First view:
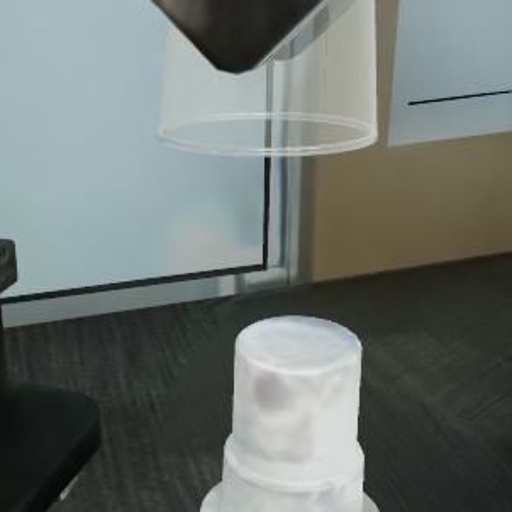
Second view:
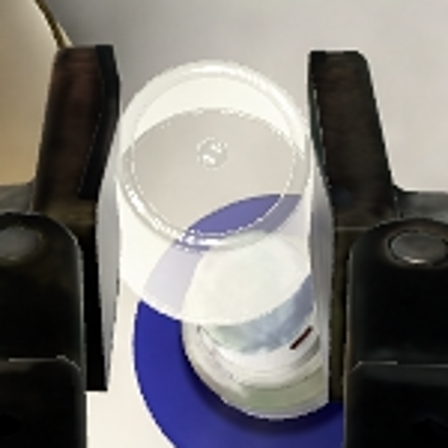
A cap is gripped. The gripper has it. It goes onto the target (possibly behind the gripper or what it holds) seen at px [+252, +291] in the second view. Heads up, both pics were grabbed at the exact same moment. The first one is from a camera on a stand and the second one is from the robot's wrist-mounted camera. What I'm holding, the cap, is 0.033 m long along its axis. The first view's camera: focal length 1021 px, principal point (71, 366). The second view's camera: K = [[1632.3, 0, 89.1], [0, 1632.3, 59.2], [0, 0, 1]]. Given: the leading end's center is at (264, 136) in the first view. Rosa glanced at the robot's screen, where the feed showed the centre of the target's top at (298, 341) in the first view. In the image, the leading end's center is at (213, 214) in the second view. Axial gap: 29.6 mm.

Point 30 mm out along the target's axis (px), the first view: (308, 129)
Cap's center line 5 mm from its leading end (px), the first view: (266, 95)
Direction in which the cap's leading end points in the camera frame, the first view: [0.03, 0.92, 0.38]
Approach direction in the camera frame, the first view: [0.06, 0.88, 0.47]
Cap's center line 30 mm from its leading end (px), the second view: (212, 159)
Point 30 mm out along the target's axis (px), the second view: (232, 254)
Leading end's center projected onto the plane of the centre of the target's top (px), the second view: (235, 256)
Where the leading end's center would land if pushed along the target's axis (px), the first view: (259, 345)

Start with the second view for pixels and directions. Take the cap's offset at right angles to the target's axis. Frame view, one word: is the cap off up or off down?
up

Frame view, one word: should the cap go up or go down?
down

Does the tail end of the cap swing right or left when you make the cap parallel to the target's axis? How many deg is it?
Left, 6°

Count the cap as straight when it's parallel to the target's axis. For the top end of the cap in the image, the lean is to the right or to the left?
right

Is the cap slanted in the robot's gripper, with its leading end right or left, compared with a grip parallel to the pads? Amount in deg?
0°

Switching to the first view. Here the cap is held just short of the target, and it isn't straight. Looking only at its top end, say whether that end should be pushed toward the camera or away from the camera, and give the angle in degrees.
Toward the camera, 6°

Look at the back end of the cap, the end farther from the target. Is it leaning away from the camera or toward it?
Away
